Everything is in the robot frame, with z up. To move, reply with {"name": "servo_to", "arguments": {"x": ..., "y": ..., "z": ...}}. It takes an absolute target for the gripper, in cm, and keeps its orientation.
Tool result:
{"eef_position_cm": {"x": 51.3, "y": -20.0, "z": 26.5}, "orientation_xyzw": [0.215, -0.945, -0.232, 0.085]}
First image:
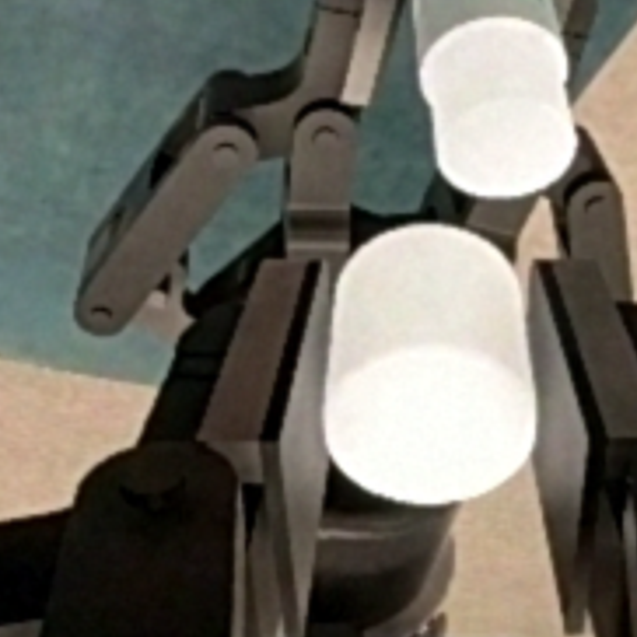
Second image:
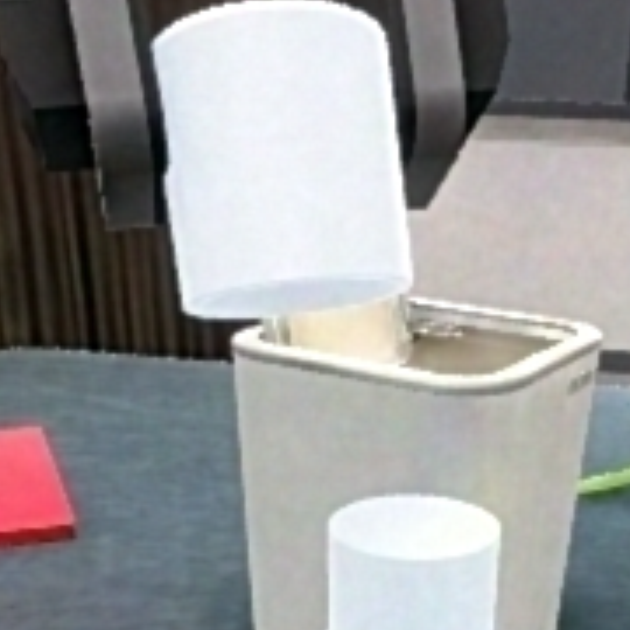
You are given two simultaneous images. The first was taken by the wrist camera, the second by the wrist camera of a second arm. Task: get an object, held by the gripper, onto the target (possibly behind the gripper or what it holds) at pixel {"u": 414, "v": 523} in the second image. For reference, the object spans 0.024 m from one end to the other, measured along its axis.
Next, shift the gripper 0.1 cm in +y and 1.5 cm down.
{"name": "servo_to", "arguments": {"x": 51.3, "y": -19.9, "z": 25.0}}
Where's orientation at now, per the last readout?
[0.215, -0.945, -0.232, 0.085]
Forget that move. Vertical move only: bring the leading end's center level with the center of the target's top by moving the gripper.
{"name": "servo_to", "arguments": {"x": 51.3, "y": -20.0, "z": 23.9}}
